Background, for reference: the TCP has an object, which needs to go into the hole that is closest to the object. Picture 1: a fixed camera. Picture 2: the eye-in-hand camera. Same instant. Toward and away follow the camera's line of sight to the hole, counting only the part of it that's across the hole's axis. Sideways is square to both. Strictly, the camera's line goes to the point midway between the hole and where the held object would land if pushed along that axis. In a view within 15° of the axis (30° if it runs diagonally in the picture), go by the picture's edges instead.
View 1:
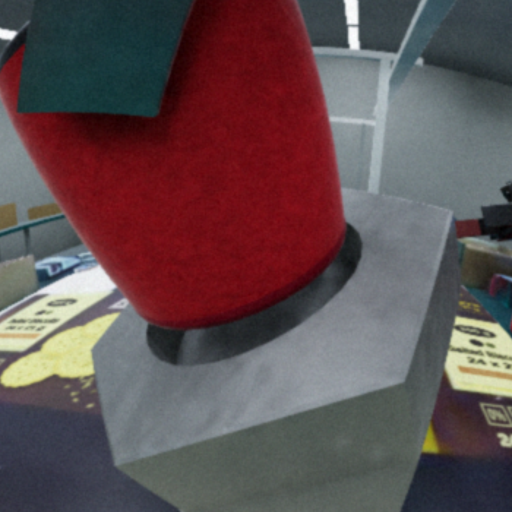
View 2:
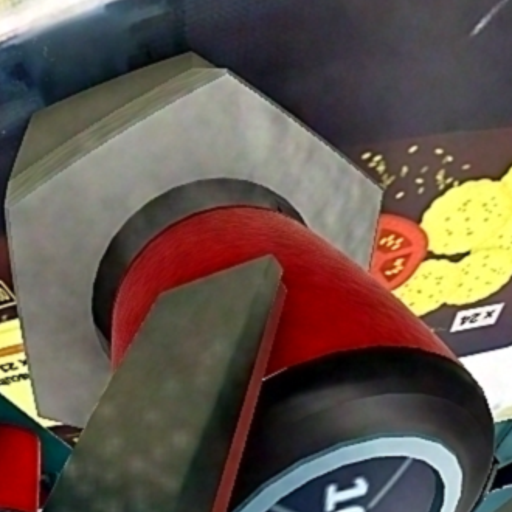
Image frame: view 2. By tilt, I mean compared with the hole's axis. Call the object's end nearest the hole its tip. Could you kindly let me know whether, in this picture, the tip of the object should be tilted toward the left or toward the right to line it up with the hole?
The tip should be tilted toward the left.

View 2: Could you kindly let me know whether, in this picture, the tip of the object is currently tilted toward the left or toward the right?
The tip is tilted toward the right.

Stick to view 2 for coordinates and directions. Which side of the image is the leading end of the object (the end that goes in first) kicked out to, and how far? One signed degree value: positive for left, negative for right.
-6°

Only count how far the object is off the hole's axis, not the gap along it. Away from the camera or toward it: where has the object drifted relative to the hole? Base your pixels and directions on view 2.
Away from it

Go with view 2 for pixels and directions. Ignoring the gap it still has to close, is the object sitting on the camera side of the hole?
No

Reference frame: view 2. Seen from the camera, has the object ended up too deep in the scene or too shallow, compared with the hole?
Too deep

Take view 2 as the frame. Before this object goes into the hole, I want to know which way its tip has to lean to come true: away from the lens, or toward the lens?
Toward the lens
